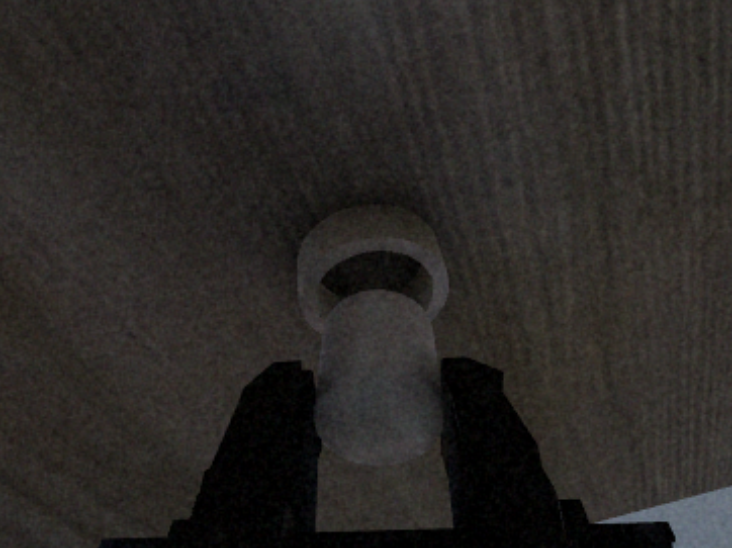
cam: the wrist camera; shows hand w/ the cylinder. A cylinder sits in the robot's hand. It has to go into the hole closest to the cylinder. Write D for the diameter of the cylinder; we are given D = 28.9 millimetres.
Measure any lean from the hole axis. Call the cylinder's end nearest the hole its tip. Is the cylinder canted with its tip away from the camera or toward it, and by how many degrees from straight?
Tip away from the camera, 13°

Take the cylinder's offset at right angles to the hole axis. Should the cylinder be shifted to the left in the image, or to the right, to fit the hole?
It should be shifted to the right.

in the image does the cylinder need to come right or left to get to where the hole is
right

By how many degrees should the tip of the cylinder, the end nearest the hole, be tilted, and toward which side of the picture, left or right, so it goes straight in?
5° to the left

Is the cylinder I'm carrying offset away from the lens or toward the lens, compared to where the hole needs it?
It's offset away from the lens.

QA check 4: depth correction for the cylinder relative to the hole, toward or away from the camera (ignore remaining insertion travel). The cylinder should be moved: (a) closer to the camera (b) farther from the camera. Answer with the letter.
a
